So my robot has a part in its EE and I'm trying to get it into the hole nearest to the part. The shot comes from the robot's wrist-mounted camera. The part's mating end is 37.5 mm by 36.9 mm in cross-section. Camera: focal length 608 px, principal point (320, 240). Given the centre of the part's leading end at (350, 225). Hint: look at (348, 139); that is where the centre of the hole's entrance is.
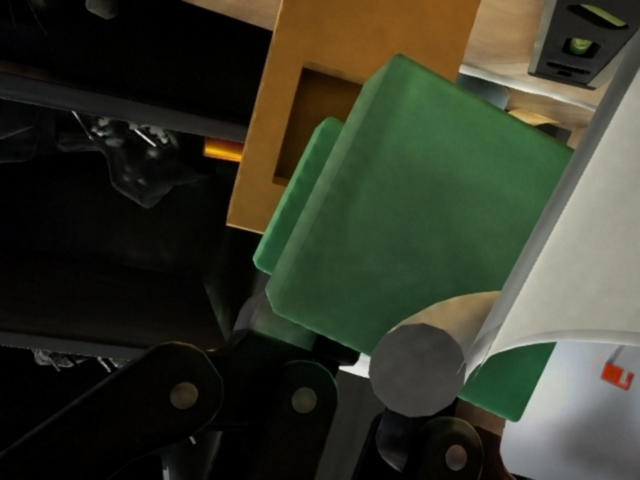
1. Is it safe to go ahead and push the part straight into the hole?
Not yet. Tilt the part's back end 9° toward the bottom of the picture, pivoting on its leading end. Twist it 12° counterclockwise, as seen from its back end. Move the part 6.1 mm right and 19.3 mm toward the top of the picture. Then guide it straight in.
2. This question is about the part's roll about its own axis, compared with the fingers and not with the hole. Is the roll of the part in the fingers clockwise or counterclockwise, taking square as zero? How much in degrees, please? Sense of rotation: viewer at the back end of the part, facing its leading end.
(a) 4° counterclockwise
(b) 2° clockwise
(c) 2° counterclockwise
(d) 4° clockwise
b
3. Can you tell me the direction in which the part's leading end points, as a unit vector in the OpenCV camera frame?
[-0.15, -0.06, 0.99]
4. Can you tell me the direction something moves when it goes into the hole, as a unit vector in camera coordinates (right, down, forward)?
[-0.12, -0.21, 0.97]
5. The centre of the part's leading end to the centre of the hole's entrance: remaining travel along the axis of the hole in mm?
Unclear from nearly end-on: roughly 30 to 51 mm. A look from the side would settle it.
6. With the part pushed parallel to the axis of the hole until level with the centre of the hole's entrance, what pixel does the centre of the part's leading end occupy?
(328, 201)
